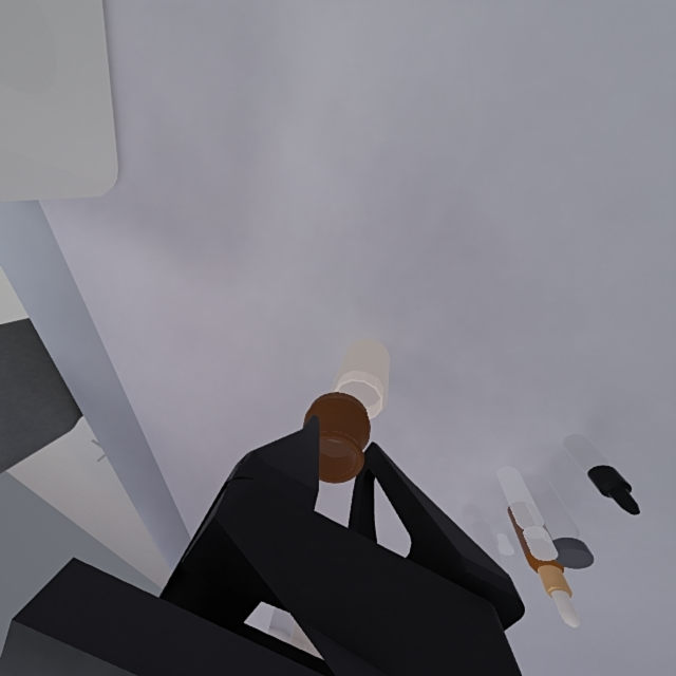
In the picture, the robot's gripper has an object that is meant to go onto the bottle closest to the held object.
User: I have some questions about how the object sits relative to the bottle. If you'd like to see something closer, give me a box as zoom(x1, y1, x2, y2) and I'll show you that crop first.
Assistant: zoom(270, 370, 410, 510)
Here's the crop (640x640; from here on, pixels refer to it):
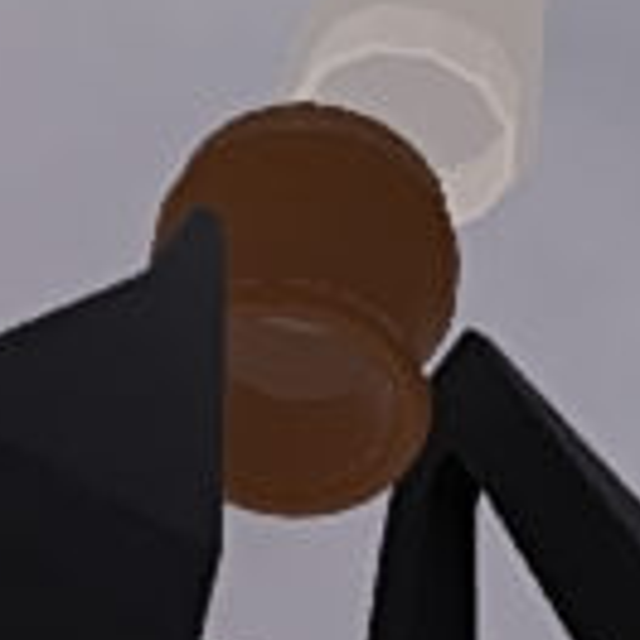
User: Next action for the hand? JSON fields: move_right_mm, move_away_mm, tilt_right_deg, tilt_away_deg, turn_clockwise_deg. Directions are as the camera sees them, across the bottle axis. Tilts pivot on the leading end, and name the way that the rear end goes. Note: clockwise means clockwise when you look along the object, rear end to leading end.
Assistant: {"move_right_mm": 9.3, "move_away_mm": -3.7, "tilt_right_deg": -6, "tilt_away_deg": 5, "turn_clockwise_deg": 0}
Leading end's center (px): (311, 221)
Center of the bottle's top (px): (400, 141)
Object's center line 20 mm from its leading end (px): (295, 324)
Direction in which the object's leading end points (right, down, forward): [0.10, -0.33, 0.94]
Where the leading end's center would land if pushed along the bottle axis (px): (336, 142)
